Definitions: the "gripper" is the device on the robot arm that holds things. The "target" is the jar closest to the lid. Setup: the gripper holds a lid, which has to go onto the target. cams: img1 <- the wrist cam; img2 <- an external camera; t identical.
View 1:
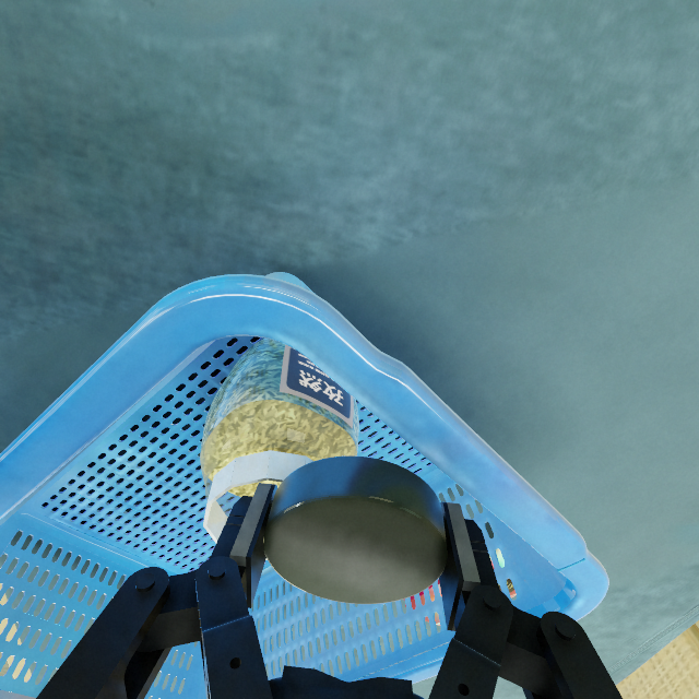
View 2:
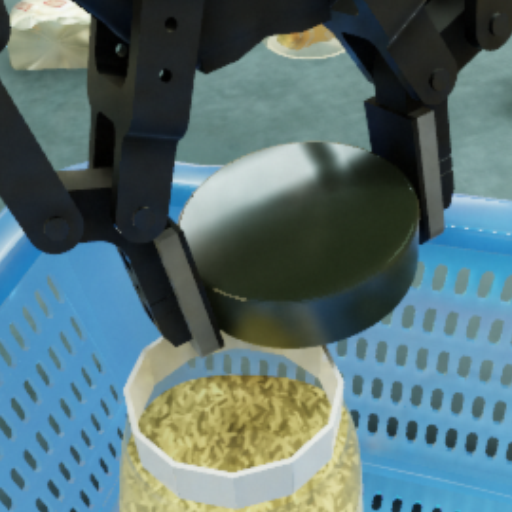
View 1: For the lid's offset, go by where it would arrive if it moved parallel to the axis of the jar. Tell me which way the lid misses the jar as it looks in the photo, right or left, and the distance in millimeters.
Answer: Right, 33.8 millimeters
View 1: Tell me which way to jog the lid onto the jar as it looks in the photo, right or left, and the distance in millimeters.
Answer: Left, 33.8 millimeters
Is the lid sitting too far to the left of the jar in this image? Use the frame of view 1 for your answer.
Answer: No
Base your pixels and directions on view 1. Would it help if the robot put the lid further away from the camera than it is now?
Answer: Yes
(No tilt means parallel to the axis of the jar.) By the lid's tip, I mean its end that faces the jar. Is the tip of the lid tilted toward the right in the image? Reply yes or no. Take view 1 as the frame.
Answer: yes
